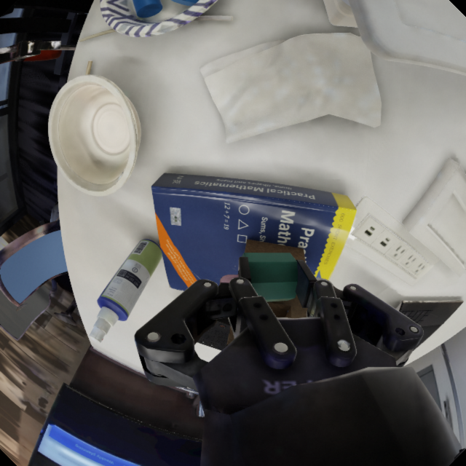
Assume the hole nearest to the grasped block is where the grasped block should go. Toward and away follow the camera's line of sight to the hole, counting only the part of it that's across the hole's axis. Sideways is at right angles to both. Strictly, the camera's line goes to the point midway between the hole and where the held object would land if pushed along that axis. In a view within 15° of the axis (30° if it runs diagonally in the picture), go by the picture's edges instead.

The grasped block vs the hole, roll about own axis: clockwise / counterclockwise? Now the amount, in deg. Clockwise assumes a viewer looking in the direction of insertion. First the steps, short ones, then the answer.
Across its leading end, its midline runs from [240, 297] to [285, 295]
Matched to the hole, that would run from [240, 293] to [286, 298]
So it's rolled about 15° counterclockwise
Answer: counterclockwise, 15 degrees
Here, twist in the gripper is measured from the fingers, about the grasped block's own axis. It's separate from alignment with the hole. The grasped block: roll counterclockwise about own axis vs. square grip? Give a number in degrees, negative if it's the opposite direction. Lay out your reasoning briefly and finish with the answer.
Across its leading end, its midline runs from [240, 297] to [285, 295]
Square in the fingers, that would run from [240, 294] to [286, 297]
So it's rolled about 8° counterclockwise
Answer: 8
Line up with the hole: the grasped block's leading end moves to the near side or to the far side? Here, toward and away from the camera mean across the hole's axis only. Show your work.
Leading end at [263, 296], hole at [267, 321]
Gap along the axis ≈ 11.6 mm
Pushed straight in, it lands at [261, 303]
Its miss has a component of 14.2 px to the far side
Scale that way ≈ 0.94 px/mm
Offset = 14.2 / 0.94 = 15.1 mm
Answer: near side
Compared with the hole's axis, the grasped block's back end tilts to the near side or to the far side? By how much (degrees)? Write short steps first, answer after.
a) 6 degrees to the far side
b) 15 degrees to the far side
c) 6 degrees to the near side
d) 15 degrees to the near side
If it were straight, the grasped block would be seen about 39° from end-on
It's seen about 54° from end-on
Its back end leans 54 - 39 = 15° to the far side, so its leading end points to the near side
Answer: b
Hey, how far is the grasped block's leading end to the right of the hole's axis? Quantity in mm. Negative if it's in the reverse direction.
-10.3
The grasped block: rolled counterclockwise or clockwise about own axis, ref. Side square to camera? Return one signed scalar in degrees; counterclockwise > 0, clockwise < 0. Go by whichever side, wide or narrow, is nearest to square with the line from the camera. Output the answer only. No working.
21
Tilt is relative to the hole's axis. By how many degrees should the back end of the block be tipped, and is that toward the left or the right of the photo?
6°, toward the right.
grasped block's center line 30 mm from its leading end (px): [269, 265]
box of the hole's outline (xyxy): [239, 298, 290, 344]
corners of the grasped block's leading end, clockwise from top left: [238, 290], [281, 289], [288, 301], [242, 303]
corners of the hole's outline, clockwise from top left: [245, 298], [290, 305], [290, 344], [239, 337]
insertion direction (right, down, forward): [-0.09, 0.80, 0.60]
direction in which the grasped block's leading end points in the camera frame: [-0.08, 0.93, 0.35]
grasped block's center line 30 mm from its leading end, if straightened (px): [270, 272]
